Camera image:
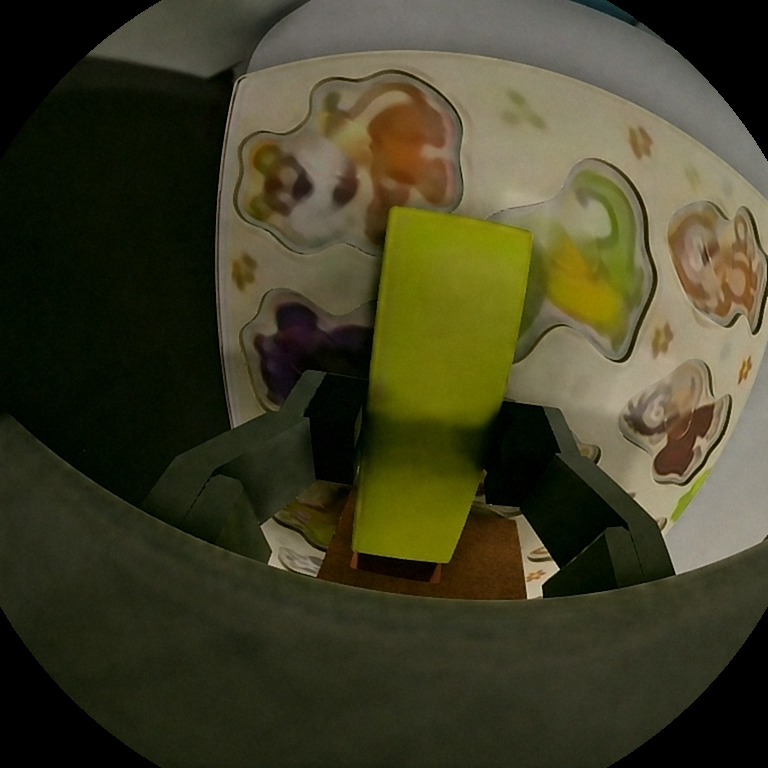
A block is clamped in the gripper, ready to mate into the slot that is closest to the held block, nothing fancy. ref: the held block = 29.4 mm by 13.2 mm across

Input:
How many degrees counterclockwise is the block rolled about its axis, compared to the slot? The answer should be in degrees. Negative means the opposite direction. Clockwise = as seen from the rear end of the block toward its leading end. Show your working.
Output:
Across its leading end, its midline runs from [354, 537] to [448, 549]
Matched to the slot, that would run from [355, 534] to [448, 551]
So it's rolled about 4° counterclockwise
Final answer: 4

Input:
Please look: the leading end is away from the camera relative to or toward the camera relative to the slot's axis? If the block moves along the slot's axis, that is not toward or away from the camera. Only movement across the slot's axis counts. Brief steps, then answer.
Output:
Leading end at [401, 544], slot at [397, 560]
Gap along the axis ≈ 12.0 mm
Pushed straight in, it lands at [396, 563]
Its miss has a component of 3.7 px toward the camera
Scale that way ≈ 2.41 px/mm
Offset = 3.7 / 2.41 = 1.5 mm
Final answer: Toward

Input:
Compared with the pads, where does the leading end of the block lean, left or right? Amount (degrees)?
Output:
0°

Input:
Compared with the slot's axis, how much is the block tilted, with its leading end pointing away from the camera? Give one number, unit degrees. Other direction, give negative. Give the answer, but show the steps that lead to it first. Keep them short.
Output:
If it were straight, the block would be seen about 35° from end-on
It's seen about 43° from end-on
Its rear end leans 43 - 35 = 8° away from the camera, so its leading end points toward the camera
Final answer: -8

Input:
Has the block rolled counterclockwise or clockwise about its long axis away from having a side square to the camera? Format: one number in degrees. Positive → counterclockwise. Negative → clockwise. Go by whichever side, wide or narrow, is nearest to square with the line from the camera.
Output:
7

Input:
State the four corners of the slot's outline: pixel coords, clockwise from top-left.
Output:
[359, 536], [442, 551], [439, 583], [349, 567]

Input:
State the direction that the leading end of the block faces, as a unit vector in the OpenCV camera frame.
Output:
[-0.12, 0.94, 0.31]

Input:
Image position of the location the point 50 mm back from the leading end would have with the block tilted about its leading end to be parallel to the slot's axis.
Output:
[432, 404]

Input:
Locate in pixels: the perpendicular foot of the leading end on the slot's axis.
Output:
[402, 540]
